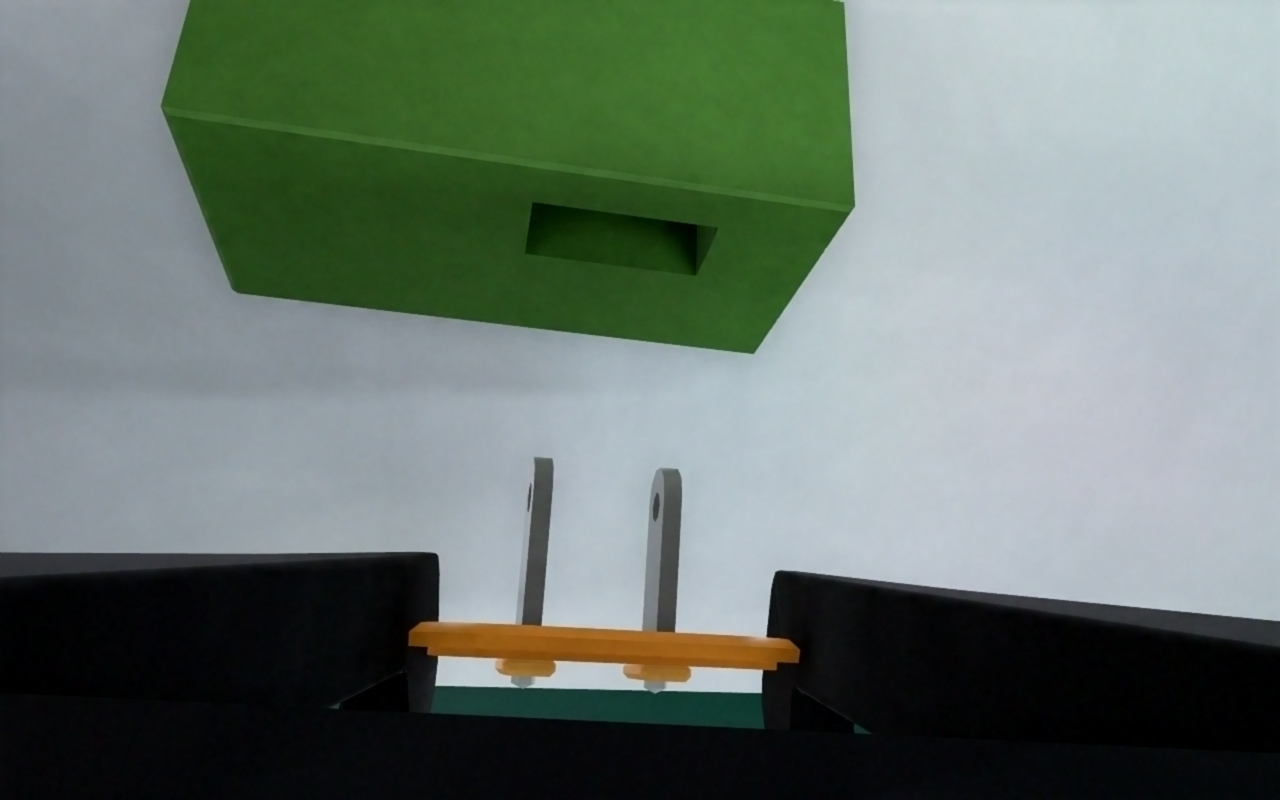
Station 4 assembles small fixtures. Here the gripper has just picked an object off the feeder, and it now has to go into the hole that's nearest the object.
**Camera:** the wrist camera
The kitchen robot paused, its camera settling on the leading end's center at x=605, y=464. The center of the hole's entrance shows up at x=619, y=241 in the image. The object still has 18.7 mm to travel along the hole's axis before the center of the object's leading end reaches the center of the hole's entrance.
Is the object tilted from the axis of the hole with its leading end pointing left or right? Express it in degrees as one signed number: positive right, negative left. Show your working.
Leading end at x=605, y=464
20 mm back along its center line: x=595, y=679
If it were straight, that would be at x=593, y=677
The difference has a component of 1.9 px right
At about 11.11 px/mm, that's 1.9 / 11.11 = 0.2 mm
Its rear end leans asin(0.2 / 20) = 1° that way, so its leading end points left
=> -1
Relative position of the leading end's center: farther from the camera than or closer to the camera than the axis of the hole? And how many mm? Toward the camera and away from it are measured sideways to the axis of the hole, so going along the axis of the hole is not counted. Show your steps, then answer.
Leading end at x=605, y=464, hole at x=619, y=241
Gap along the axis ≈ 18.7 mm
Pushed straight in, it lands at x=614, y=293
Its miss has a component of 52.9 px farther from the camera
Scale that way ≈ 5.15 px/mm
Offset = 52.9 / 5.15 = 10.3 mm
=> 10.3 mm farther
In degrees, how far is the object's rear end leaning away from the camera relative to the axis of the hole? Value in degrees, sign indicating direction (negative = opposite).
8
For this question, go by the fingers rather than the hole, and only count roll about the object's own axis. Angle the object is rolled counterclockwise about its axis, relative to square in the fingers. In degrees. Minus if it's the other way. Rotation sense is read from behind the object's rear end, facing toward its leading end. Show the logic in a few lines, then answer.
Across its leading end, its midline runs from x=532, y=458 to x=675, y=469
Square in the fingers, that would run from x=531, y=461 to x=677, y=467
So it's rolled about 10° clockwise
=> -10
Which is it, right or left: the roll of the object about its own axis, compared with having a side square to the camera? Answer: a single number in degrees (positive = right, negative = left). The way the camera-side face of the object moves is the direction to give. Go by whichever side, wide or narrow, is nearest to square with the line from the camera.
10
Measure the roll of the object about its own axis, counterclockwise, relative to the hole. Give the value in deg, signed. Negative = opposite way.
-2
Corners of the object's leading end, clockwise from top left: x=535, y=453, x=682, y=465, x=669, y=474, x=529, y=463
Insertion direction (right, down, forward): [0.04, -0.92, 0.39]
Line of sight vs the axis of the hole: 58 degrees
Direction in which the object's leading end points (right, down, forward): [0.04, -0.97, 0.25]
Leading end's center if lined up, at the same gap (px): x=609, y=425
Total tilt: 8 degrees
